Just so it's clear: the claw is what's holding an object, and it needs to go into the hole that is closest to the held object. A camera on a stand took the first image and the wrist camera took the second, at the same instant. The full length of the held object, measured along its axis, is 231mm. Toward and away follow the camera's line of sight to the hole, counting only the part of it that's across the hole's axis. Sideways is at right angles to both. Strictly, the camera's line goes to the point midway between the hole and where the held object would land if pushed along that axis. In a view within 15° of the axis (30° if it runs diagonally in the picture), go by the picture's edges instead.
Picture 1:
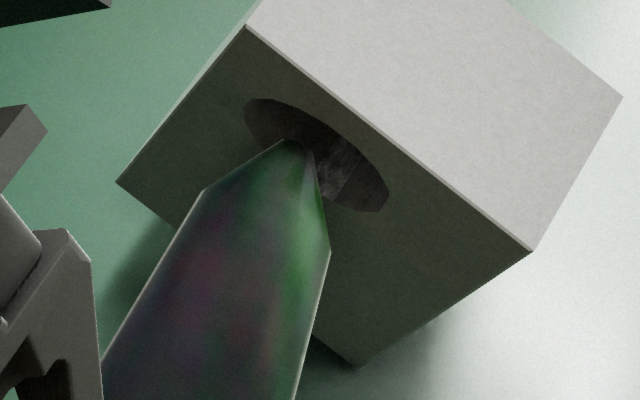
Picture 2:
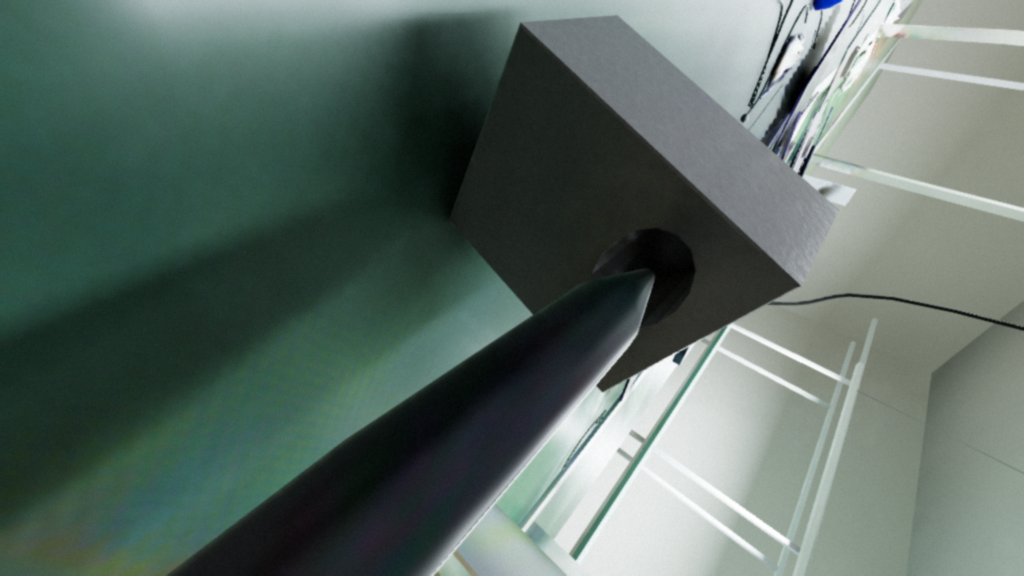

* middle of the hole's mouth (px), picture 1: (316, 156)
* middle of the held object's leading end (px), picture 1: (297, 148)
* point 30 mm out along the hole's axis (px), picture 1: (248, 253)
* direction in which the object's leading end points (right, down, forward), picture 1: [0.33, -0.81, 0.48]
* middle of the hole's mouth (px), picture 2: (636, 282)
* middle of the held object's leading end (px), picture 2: (644, 278)
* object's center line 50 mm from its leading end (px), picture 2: (510, 397)
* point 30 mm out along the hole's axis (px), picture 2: (576, 338)
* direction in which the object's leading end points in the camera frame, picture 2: [0.73, -0.53, 0.43]
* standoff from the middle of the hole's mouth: 2 mm
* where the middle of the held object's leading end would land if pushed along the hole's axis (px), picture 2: (647, 275)
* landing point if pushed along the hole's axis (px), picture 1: (300, 142)
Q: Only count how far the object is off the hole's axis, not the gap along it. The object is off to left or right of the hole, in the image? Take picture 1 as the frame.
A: Left
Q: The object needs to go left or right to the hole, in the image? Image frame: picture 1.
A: Right
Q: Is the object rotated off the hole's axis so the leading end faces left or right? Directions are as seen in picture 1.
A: left
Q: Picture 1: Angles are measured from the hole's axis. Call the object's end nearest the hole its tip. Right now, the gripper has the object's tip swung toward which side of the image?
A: Left
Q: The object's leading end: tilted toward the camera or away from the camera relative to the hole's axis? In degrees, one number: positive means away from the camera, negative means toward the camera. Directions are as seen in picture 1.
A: -2
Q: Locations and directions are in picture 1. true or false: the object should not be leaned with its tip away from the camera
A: false
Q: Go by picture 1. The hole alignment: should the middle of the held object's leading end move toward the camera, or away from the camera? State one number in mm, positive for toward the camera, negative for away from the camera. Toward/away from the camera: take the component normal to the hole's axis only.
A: -1
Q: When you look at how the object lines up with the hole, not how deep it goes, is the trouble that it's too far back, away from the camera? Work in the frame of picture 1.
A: No
